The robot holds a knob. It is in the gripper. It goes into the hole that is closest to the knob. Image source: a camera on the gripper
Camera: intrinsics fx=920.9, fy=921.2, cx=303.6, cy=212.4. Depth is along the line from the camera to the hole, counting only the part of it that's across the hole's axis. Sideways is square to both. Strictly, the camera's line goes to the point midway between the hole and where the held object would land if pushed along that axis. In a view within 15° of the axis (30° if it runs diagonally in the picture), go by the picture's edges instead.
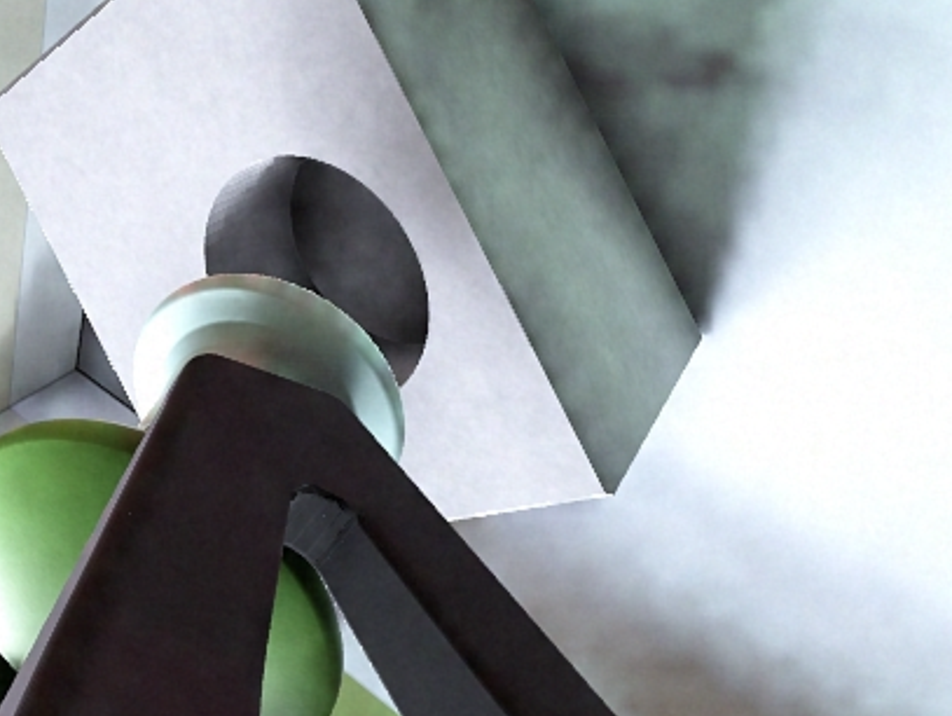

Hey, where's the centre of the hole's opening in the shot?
(308, 285)

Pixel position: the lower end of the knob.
(267, 397)

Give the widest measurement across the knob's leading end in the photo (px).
287 px

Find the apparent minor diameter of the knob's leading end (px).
216 px

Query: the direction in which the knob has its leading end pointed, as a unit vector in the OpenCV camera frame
[0.34, -0.40, 0.85]

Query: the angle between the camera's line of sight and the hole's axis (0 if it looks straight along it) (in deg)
42°

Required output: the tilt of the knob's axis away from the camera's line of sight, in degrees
42°

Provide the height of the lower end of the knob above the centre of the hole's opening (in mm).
16.2 mm

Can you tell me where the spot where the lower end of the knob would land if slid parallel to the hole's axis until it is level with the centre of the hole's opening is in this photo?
(346, 336)

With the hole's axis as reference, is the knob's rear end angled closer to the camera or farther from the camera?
Closer

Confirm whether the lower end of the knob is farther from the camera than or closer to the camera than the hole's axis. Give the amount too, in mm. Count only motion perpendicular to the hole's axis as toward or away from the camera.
Closer, 0.4 mm

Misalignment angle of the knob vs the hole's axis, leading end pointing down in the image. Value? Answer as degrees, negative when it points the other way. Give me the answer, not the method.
-13

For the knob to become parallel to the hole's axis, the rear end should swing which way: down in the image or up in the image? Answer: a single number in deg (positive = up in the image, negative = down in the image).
+13
